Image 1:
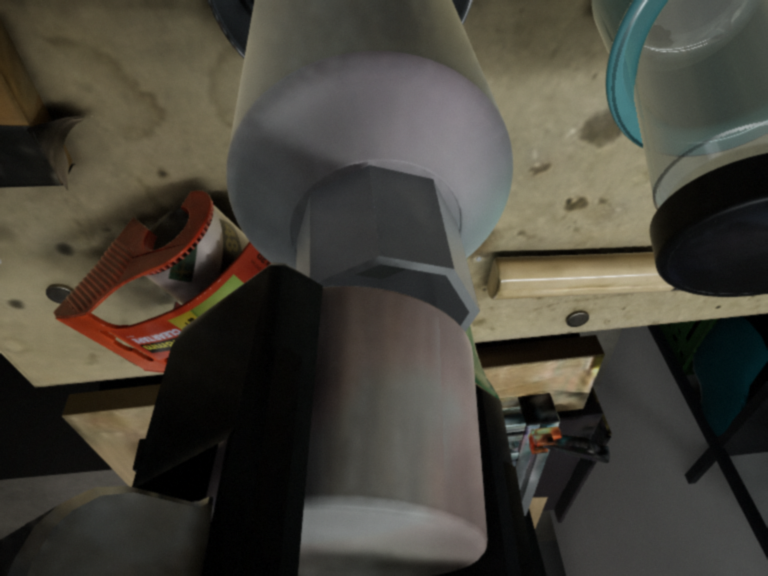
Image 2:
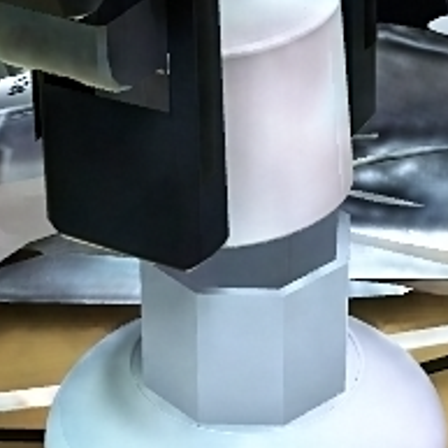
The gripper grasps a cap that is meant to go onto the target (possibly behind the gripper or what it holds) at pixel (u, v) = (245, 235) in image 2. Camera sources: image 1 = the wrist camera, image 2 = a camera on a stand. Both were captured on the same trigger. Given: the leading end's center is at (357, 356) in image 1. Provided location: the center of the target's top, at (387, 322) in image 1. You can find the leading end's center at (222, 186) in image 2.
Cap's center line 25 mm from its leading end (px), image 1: (342, 546)
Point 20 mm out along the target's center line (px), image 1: (402, 452)
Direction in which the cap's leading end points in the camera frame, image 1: [0.04, -0.78, 0.63]
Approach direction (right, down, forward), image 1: [-0.09, -0.74, 0.66]
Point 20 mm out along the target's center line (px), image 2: (245, 96)
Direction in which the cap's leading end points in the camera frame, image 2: [0.08, 0.89, 0.46]
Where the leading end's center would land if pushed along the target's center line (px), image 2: (222, 216)
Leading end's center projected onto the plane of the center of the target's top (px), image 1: (355, 331)

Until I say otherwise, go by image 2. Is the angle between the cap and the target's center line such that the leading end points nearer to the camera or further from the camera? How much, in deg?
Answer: Nearer, 6 degrees

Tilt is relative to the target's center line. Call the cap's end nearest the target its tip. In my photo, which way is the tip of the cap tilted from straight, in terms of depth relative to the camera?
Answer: Toward the camera

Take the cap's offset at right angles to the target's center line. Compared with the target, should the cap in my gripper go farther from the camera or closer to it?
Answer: It should go closer to the camera.

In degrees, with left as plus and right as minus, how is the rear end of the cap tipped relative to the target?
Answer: +4°

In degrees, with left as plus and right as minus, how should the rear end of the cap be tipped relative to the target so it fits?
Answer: -4°
